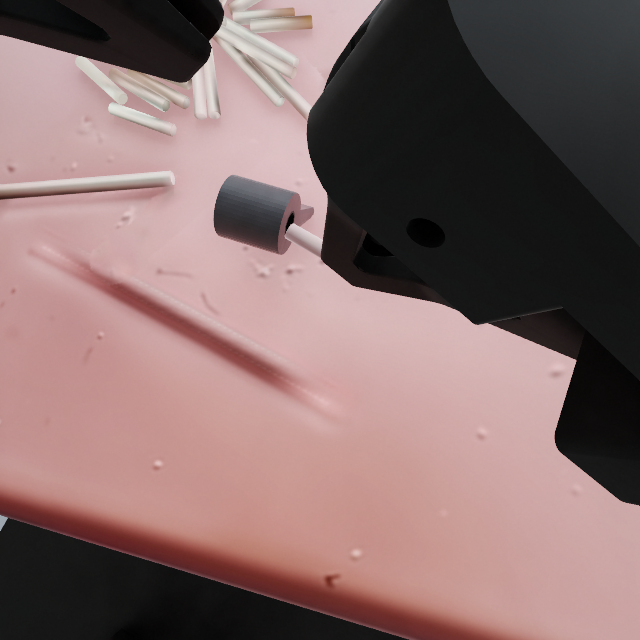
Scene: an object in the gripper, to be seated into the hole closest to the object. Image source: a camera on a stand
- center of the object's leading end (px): (288, 230)
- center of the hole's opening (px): (289, 224)
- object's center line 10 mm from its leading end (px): (317, 246)
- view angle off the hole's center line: 74.8°
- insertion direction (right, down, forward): [-0.94, -0.31, 0.14]
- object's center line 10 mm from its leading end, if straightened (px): (319, 239)
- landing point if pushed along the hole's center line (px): (281, 228)

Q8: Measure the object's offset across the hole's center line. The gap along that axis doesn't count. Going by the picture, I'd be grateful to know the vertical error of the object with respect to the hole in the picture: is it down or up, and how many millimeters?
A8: Down, 1.8 mm

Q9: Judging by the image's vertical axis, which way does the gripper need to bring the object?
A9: Up

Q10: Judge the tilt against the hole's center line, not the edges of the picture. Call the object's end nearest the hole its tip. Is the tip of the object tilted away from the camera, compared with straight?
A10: No

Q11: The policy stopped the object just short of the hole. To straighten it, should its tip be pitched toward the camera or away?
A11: Its tip should be pitched away from the camera.

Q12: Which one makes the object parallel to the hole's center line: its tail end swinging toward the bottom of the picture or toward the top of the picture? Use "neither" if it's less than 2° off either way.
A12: up

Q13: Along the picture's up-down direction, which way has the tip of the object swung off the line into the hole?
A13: Upward

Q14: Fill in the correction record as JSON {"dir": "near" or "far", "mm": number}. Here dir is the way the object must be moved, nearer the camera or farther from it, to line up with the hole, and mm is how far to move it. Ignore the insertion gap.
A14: {"dir": "far", "mm": 7.5}

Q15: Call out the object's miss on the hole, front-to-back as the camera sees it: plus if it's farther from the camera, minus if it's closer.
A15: -7.5 mm
